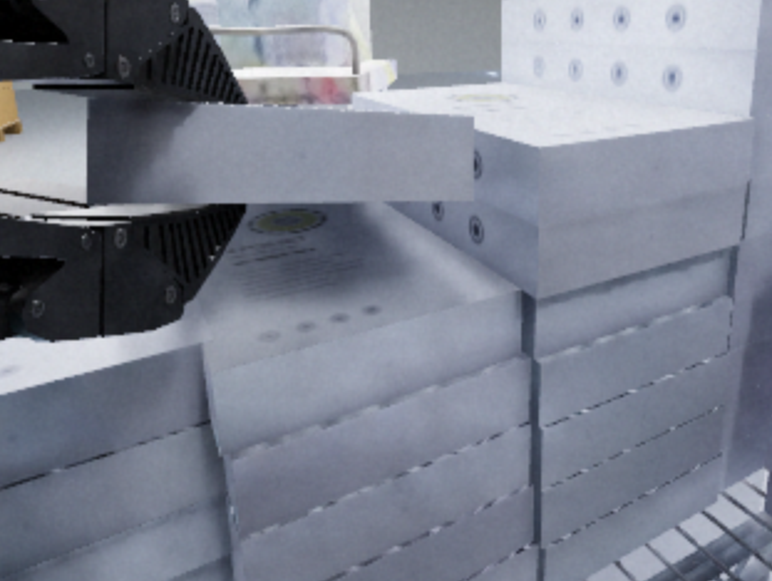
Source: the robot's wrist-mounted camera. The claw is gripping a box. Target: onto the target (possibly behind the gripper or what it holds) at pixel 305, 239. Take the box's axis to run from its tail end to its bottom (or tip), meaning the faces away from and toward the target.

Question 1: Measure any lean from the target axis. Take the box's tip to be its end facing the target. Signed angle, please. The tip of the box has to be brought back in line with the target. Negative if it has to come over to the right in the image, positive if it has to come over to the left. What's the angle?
-5.1°
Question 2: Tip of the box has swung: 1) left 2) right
1
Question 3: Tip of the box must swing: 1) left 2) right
2
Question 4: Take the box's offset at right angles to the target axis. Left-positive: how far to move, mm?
-14 mm
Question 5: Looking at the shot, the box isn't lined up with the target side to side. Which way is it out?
Left
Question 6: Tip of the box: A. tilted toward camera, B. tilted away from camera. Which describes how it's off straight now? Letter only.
A
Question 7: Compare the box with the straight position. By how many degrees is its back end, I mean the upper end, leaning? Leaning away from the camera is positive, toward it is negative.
+12.3°
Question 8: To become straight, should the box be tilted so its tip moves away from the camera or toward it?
It should be tilted so its tip moves away from the camera.
